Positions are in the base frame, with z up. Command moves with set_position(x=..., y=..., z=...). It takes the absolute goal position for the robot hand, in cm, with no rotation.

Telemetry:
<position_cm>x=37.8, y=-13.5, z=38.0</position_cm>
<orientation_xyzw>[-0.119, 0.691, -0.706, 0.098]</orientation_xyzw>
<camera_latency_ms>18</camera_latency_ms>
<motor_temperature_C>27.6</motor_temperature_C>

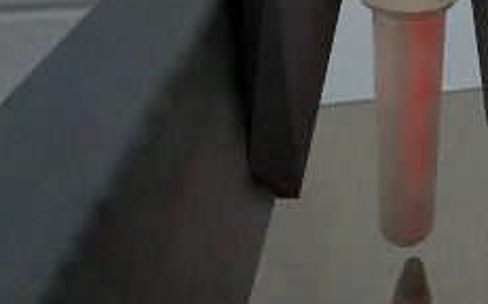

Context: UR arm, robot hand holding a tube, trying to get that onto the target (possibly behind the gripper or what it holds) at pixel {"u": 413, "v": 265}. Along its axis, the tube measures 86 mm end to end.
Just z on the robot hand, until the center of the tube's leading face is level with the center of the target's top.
set_position(x=37.8, y=-13.5, z=37.8)
